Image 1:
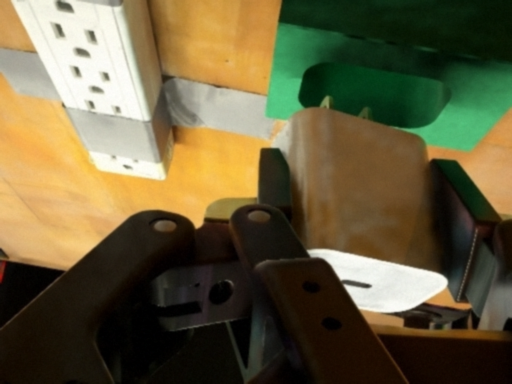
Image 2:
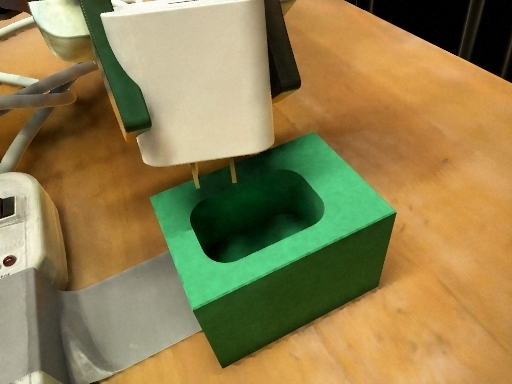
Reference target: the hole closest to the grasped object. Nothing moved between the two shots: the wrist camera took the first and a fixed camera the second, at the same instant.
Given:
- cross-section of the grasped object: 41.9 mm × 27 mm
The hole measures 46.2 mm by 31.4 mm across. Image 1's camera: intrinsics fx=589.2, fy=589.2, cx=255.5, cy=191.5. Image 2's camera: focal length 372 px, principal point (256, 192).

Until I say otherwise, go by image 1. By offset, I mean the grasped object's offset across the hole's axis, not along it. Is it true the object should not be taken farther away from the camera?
No
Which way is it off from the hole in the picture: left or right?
Left
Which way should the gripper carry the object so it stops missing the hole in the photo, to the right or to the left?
It should carry it to the right.
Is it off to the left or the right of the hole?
left
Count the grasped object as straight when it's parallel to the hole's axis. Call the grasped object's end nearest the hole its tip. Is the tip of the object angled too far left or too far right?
Too far left
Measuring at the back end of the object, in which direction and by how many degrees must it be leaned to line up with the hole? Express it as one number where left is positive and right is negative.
+8°
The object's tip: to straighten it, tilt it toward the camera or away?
Toward, by 11°.
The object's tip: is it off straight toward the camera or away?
Away, by 11°.
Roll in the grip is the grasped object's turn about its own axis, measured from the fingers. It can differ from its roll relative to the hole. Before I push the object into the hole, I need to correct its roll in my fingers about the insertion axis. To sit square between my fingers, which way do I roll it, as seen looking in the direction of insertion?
Counterclockwise
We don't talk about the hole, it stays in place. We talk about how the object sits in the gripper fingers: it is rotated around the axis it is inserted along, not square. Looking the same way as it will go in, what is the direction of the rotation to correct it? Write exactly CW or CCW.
CCW
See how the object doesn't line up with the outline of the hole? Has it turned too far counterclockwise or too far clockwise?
clockwise
